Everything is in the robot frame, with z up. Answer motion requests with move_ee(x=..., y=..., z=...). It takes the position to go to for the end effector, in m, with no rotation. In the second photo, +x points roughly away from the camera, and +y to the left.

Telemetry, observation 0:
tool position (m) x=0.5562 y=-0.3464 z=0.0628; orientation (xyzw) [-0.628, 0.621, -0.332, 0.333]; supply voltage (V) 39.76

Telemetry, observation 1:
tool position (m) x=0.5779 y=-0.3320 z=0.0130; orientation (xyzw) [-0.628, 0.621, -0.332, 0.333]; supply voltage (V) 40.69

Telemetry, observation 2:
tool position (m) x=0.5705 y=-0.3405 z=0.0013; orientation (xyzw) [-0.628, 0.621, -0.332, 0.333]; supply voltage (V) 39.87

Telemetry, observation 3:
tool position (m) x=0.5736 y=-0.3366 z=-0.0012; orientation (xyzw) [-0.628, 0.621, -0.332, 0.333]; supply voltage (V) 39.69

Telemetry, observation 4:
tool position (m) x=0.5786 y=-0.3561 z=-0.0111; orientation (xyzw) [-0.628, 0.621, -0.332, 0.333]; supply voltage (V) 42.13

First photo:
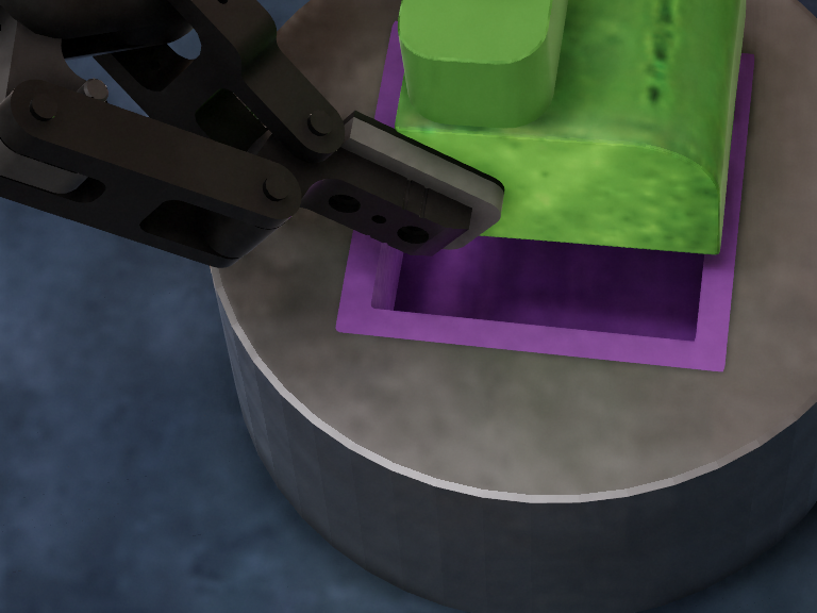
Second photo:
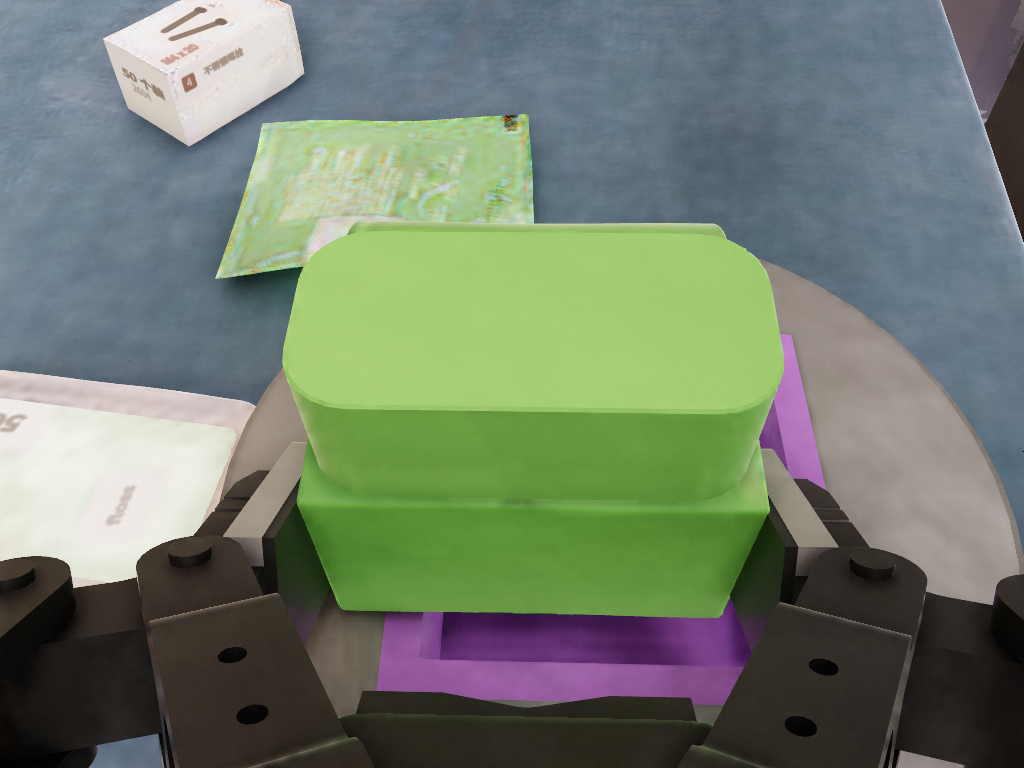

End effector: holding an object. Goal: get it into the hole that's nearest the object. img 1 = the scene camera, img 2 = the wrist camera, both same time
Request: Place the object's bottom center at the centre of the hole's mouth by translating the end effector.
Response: move_ee(x=0.5736, y=-0.3713, z=-0.0161)
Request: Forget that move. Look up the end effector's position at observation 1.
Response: x=0.5779 y=-0.3320 z=0.0130
